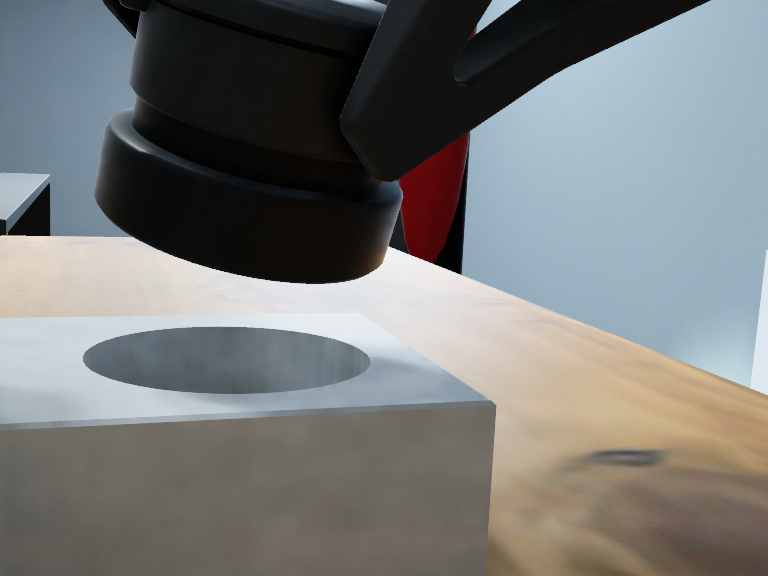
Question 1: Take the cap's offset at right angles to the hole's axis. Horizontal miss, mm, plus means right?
1.6 mm
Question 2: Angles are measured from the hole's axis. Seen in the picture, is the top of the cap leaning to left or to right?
right
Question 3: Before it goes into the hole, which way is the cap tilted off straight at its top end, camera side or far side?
Camera side
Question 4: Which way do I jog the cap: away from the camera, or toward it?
away
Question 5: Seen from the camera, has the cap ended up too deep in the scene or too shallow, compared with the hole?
Too shallow
